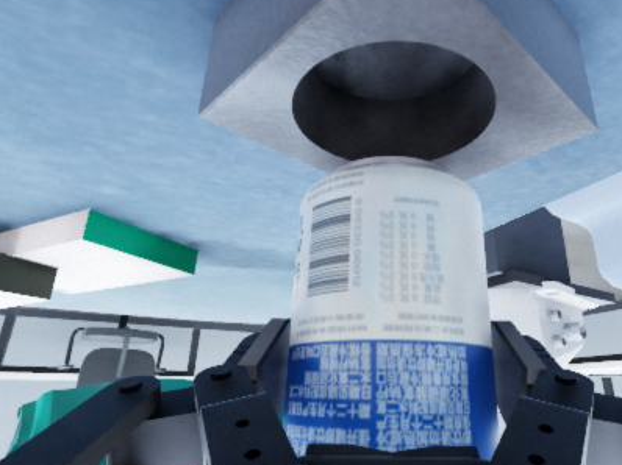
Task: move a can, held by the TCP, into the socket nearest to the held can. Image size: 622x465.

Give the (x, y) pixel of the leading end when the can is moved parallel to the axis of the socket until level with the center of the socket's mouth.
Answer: (389, 150)
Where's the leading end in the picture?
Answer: (390, 188)
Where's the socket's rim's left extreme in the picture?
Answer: (294, 118)
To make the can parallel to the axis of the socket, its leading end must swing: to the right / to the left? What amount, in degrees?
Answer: 0°
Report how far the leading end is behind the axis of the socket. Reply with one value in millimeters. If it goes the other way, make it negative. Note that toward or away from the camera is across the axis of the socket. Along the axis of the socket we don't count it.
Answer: 22
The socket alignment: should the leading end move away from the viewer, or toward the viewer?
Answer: Toward
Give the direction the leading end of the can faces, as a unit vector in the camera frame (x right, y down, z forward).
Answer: [0.01, -0.94, 0.35]
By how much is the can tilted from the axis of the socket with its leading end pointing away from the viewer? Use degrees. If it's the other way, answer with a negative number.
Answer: -1
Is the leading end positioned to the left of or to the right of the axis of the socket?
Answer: Left
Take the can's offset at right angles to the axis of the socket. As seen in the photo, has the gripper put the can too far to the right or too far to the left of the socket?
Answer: It has put it too far to the left.
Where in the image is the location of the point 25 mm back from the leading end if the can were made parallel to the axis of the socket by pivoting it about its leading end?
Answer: (390, 252)
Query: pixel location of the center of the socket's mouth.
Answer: (393, 116)
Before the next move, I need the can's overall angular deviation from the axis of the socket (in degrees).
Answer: 1°
